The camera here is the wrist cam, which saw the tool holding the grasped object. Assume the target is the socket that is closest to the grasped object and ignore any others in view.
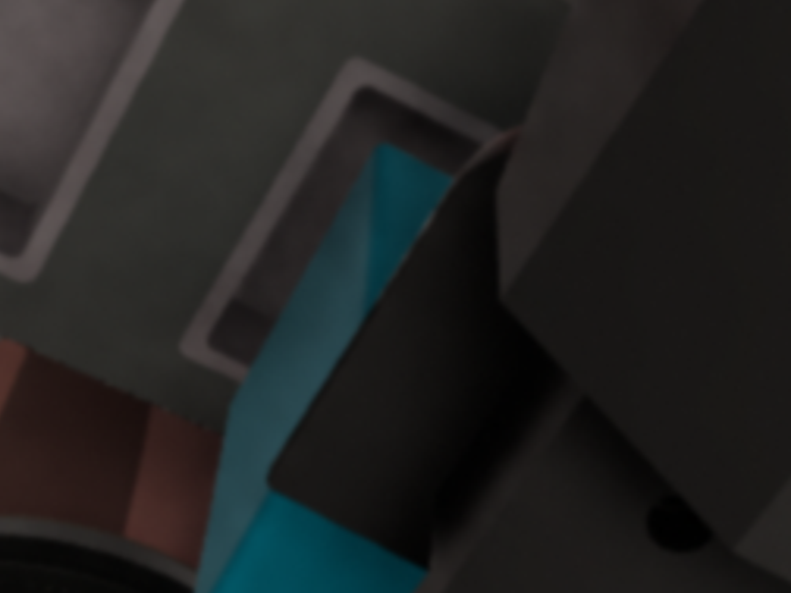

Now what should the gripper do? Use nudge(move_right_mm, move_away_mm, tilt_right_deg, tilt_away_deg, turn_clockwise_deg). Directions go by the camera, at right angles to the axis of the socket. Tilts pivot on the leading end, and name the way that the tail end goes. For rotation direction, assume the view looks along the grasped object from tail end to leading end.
nudge(-2.1, -2.4, 3, 6, 2)
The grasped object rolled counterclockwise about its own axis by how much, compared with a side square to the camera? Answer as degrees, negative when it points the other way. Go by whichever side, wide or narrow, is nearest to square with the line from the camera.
-33
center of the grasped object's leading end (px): (457, 358)
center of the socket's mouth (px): (432, 296)
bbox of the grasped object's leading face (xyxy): [213, 135, 716, 558]
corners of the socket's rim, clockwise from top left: (363, 82), (687, 250), (492, 481), (188, 340)
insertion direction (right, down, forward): [0.02, -0.44, 0.90]
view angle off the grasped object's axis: 33°
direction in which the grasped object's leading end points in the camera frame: [0.09, -0.36, 0.93]
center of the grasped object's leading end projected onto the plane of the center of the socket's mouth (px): (451, 310)
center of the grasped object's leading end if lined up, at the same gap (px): (437, 343)
